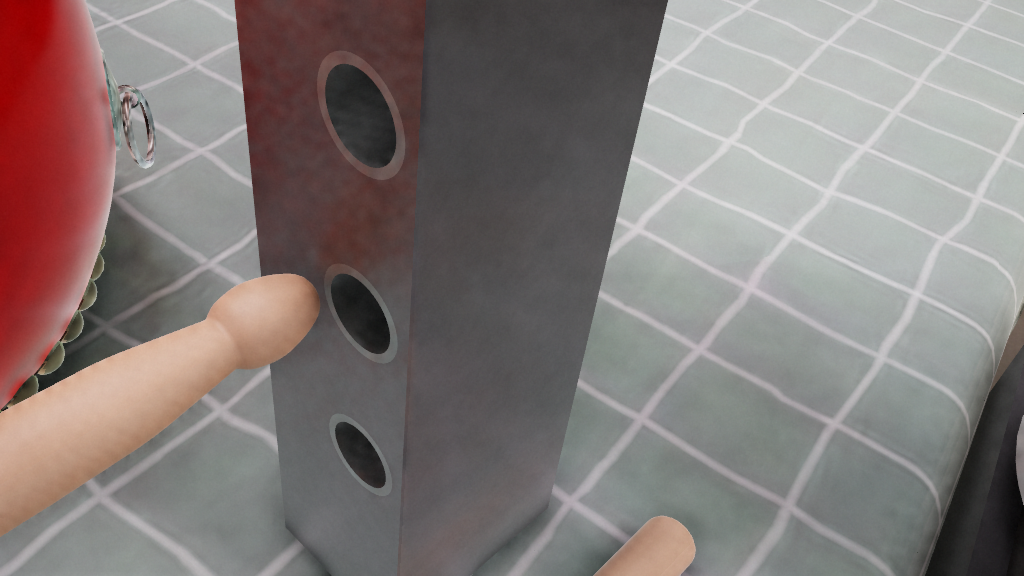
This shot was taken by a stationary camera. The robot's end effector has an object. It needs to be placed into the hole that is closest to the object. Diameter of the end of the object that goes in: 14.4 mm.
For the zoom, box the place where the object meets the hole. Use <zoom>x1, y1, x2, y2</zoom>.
<zoom>0, 66, 510, 576</zoom>
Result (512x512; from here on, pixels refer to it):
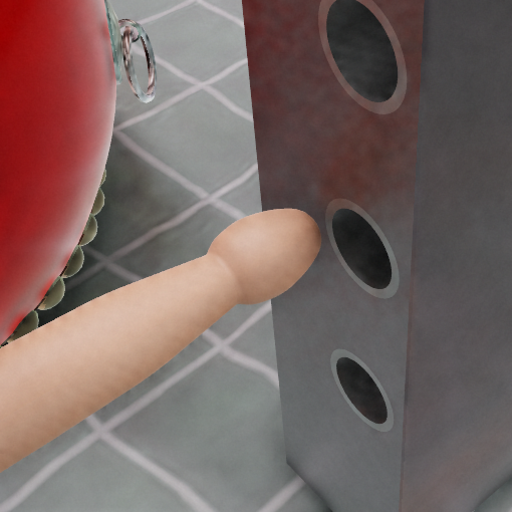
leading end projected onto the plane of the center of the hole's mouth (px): (326, 218)
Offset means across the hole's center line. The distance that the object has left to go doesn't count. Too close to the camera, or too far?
Too far.
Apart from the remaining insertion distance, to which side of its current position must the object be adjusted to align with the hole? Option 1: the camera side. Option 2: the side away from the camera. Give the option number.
1
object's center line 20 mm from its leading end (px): (215, 282)
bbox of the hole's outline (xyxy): [332, 208, 391, 289]
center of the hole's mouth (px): (361, 249)
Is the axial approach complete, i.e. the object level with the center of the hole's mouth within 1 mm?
no
